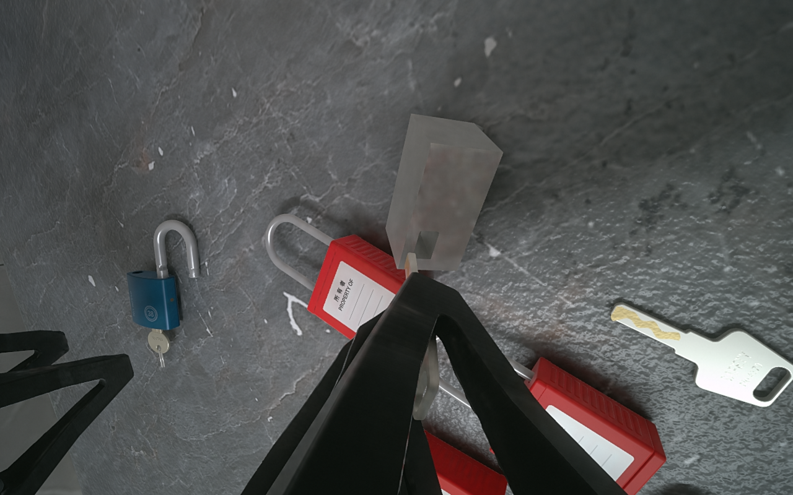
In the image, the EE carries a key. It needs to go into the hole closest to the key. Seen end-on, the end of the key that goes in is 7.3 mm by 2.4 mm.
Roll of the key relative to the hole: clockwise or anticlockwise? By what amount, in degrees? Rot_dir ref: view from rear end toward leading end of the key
0.9 degrees anticlockwise
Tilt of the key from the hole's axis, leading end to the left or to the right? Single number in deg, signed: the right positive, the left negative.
8.0
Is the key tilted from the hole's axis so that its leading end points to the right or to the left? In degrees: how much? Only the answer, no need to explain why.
8.0 degrees right
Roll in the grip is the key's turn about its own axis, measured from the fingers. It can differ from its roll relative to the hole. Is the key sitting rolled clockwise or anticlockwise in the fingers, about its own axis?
anticlockwise
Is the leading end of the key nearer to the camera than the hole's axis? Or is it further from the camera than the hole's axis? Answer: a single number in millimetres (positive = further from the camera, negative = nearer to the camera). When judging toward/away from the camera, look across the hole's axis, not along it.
0
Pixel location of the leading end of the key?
(409, 258)
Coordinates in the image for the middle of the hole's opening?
(425, 245)
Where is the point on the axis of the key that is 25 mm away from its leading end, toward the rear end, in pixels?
(415, 314)
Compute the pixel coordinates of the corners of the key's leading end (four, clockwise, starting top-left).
(408, 249), (415, 250), (410, 265), (404, 265)
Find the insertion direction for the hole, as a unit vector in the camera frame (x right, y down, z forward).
[-0.19, -0.61, 0.77]
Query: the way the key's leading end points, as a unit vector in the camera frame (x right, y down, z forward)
[-0.04, -0.63, 0.78]
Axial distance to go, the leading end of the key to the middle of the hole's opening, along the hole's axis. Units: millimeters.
3 mm
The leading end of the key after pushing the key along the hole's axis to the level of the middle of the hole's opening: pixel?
(407, 252)
